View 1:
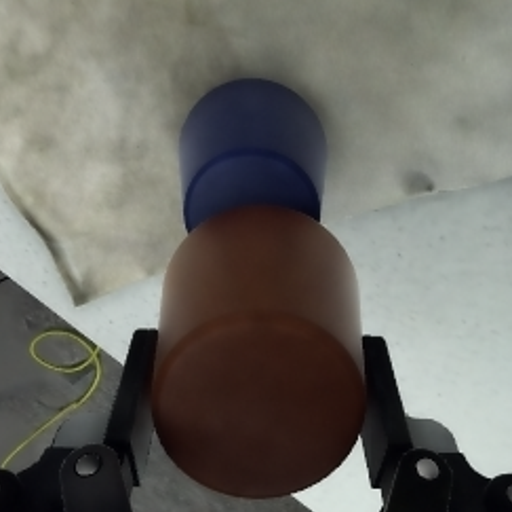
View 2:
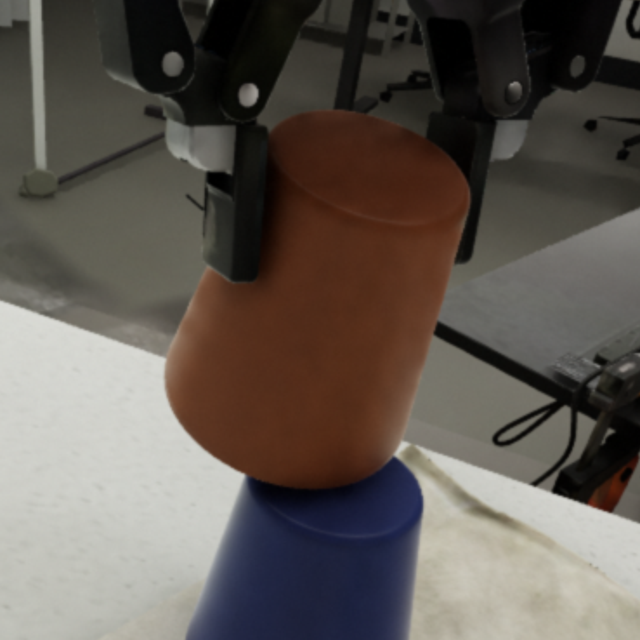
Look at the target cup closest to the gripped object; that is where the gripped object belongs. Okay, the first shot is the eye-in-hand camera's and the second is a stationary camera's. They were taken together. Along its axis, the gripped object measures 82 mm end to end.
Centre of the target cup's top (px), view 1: (252, 218)
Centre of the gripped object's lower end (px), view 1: (261, 302)
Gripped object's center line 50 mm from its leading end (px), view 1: (260, 357)
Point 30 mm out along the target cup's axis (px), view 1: (251, 253)
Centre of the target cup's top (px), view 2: (336, 479)
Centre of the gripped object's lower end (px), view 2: (284, 393)
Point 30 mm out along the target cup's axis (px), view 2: (356, 396)
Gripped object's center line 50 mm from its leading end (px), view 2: (332, 265)
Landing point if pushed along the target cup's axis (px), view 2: (279, 423)
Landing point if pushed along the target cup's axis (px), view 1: (261, 287)
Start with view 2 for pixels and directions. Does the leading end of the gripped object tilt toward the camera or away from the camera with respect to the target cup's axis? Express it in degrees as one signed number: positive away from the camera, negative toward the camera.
10
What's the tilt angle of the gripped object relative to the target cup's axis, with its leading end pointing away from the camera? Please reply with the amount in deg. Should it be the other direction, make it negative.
10
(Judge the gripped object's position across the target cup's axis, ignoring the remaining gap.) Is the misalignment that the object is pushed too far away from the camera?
Yes
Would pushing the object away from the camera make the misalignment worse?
Yes
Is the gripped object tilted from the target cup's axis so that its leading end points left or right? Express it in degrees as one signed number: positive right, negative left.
-8
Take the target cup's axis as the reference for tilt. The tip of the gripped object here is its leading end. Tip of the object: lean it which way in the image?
Right
